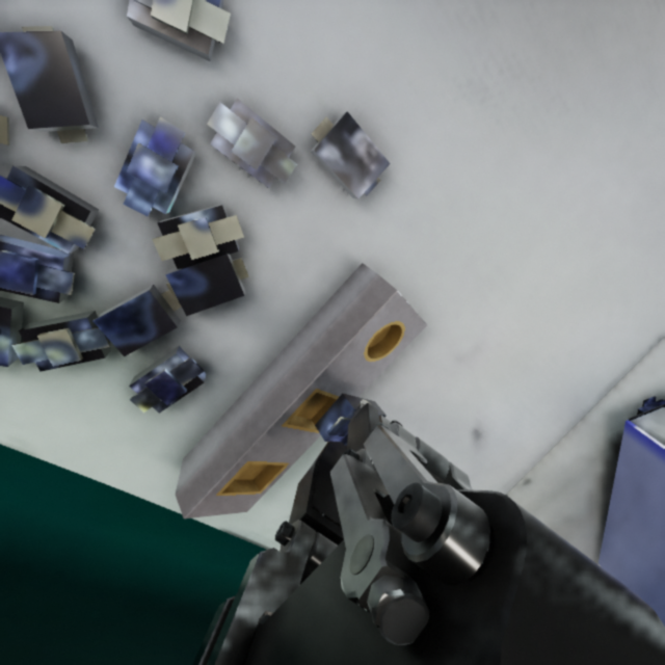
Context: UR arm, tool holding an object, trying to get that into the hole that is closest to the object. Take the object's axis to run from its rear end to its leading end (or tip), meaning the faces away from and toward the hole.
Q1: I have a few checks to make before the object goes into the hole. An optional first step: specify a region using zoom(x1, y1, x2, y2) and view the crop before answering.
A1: zoom(230, 290, 380, 440)
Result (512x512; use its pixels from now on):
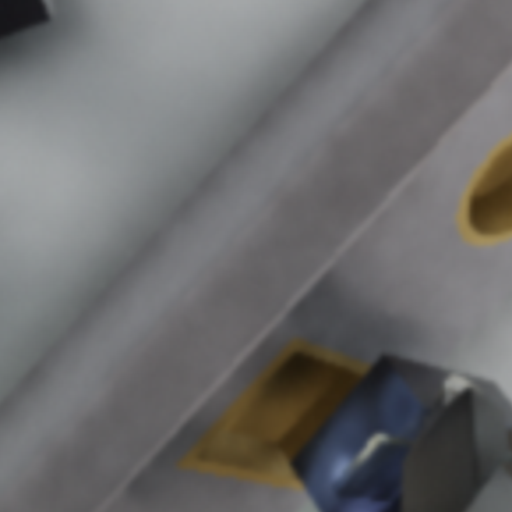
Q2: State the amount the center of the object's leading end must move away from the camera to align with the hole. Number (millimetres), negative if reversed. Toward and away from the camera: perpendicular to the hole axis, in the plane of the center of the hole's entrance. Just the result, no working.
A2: +5
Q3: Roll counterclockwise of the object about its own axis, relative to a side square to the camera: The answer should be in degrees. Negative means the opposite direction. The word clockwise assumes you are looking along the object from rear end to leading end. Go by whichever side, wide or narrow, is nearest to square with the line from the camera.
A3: +24
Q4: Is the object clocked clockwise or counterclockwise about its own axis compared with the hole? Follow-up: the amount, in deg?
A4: 7° counterclockwise
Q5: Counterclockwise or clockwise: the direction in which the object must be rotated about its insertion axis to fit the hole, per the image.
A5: clockwise
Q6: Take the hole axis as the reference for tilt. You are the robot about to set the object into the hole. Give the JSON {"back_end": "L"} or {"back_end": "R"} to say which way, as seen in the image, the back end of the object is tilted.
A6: {"back_end": "L"}
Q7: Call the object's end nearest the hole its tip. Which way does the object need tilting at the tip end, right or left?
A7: Left
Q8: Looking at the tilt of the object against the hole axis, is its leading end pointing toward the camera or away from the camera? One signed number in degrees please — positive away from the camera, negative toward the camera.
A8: +3
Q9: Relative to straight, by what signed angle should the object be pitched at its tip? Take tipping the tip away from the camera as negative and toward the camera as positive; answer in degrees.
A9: +3°
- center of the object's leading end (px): [396, 420]
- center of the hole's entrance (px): [299, 420]
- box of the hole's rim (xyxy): [194, 350, 393, 480]
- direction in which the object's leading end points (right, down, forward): [-0.50, -0.60, 0.63]
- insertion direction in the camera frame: [-0.55, -0.61, 0.57]
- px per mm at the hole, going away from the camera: 3.3
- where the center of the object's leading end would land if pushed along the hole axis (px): [348, 358]
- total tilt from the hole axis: 4°
